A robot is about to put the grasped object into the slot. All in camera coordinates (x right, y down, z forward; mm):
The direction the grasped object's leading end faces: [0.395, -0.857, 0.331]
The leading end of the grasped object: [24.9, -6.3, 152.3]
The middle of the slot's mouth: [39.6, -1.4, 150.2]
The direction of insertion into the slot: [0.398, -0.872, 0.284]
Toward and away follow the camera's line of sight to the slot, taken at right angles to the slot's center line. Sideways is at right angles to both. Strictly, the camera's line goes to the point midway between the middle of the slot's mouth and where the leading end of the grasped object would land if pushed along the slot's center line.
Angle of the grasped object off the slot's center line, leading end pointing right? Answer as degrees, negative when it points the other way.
-0.4
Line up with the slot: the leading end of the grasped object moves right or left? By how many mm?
right, 16 mm
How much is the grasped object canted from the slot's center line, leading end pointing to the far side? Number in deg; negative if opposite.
2.8
